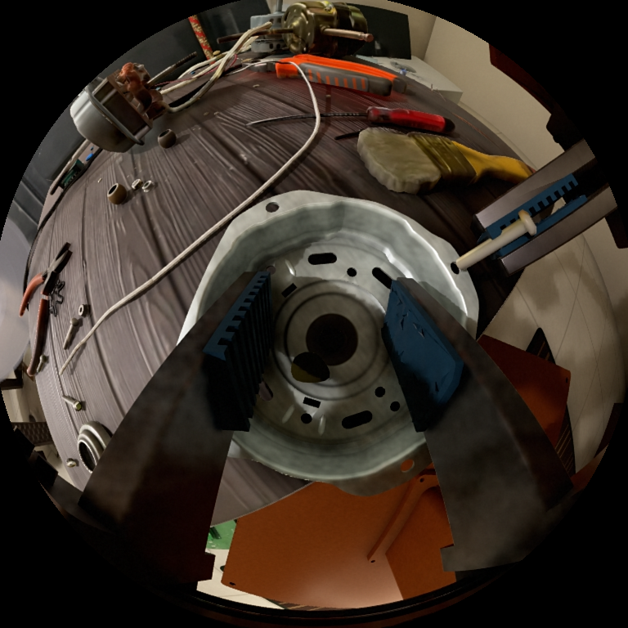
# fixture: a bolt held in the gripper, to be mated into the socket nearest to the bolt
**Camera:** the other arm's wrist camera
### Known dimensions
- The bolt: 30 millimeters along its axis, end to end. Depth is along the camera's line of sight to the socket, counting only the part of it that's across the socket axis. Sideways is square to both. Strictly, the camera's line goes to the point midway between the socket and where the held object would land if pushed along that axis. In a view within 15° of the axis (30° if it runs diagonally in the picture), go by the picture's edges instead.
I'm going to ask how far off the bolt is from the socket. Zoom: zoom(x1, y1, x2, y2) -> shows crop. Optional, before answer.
zoom(440, 190, 540, 290)
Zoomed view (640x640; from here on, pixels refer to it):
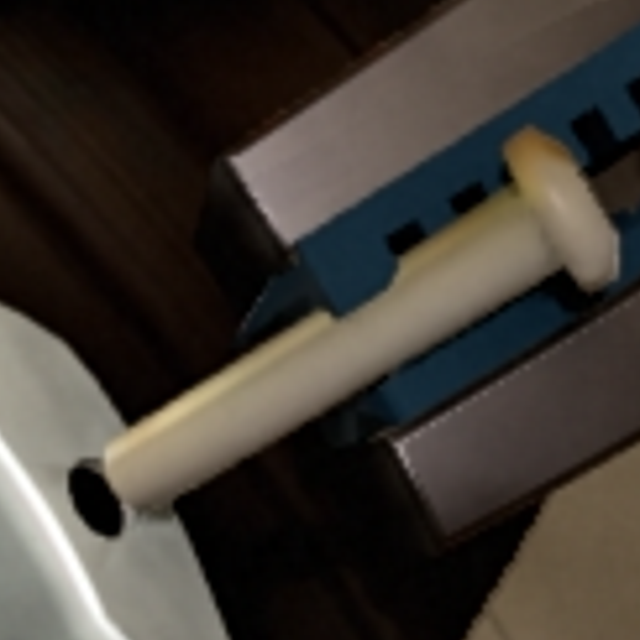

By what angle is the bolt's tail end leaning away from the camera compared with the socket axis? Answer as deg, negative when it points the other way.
20
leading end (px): [120, 482]
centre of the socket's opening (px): [102, 497]
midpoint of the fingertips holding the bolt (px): [317, 366]
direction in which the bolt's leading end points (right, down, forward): [-0.33, 0.30, 0.90]
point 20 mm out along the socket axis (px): [337, 327]
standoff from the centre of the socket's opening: 0.0019 m
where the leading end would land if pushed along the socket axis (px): [101, 496]
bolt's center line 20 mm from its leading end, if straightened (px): [363, 305]
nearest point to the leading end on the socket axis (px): [121, 484]
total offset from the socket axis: 0.0001 m
